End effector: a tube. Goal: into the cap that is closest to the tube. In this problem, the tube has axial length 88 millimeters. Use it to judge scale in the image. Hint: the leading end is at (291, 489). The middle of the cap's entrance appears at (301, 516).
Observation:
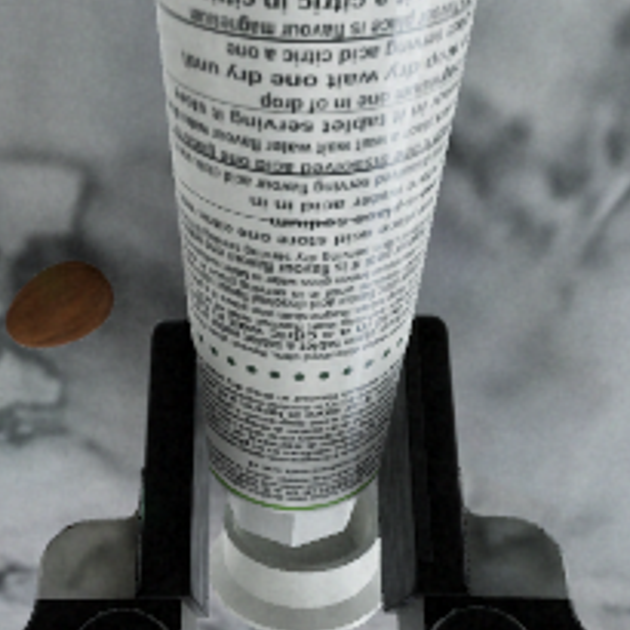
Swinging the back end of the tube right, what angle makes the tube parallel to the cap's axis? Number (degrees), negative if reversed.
-1

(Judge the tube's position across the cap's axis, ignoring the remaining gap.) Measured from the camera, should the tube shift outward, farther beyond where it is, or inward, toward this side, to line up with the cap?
Outward

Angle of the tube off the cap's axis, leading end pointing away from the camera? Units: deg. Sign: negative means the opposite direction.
13

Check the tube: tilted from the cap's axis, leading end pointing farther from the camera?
Yes

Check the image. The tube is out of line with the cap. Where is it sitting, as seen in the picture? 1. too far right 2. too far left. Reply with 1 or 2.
2
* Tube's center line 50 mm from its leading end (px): (303, 223)
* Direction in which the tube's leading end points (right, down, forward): [0.03, 0.63, 0.78]

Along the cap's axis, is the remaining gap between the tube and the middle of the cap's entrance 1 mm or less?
No
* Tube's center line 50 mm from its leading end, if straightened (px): (298, 185)
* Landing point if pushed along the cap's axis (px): (290, 523)
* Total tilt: 13 degrees
